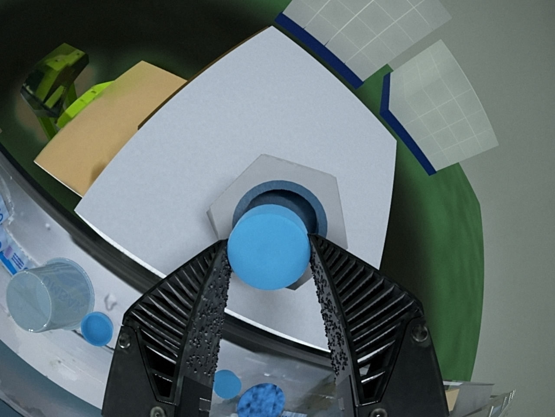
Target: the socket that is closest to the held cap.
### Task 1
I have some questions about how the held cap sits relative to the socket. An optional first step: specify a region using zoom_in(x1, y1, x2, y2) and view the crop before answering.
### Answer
zoom_in(210, 170, 350, 310)
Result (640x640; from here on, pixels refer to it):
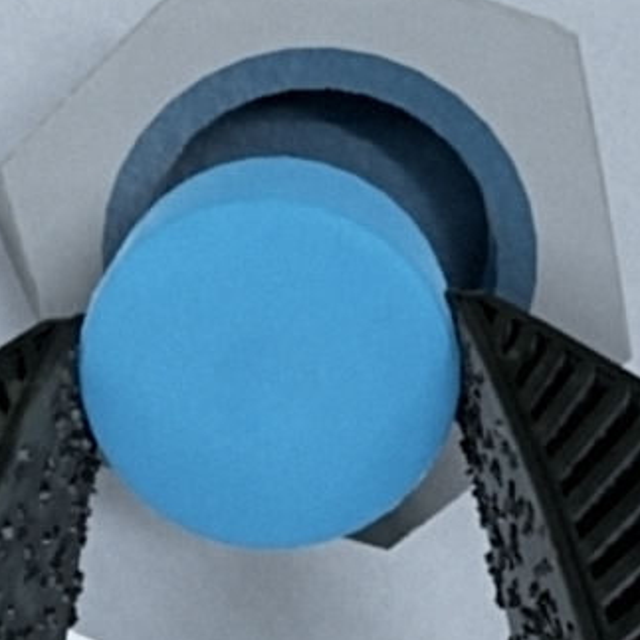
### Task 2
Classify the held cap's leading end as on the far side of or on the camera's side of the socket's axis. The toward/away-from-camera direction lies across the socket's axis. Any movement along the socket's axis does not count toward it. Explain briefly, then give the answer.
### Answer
Leading end at (276, 329), socket at (317, 267)
Gap along the axis ≈ 13.0 mm
Pushed straight in, it lands at (287, 285)
Its miss has a component of 23.5 px away from the camera
Scale that way ≈ 8.8 px/mm
Offset = 23.5 / 8.8 = 2.7 mm
Final answer: far side
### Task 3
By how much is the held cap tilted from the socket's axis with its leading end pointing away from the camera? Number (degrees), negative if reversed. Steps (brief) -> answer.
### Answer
If it were straight, the held cap would be seen about 22° from end-on
It's seen about 18° from end-on
Its rear end leans 22 - 18 = 4° towards the camera, so its leading end points away from the camera
Final answer: 4
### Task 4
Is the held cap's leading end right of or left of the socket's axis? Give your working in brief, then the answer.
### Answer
Leading end at (276, 329), socket at (317, 267)
Gap along the axis ≈ 13.0 mm
Pushed straight in, it lands at (287, 285)
Its miss has a component of 26.4 px left
Scale that way ≈ 9.31 px/mm
Offset = 26.4 / 9.31 = 2.8 mm
Final answer: left
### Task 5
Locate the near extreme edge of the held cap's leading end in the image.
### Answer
(310, 160)
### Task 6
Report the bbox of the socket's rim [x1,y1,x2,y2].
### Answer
[140, 89, 498, 429]
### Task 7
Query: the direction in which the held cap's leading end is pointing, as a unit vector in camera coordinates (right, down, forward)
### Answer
[0.03, -0.16, 0.99]
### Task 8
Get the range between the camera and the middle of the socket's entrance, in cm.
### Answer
11.7 cm
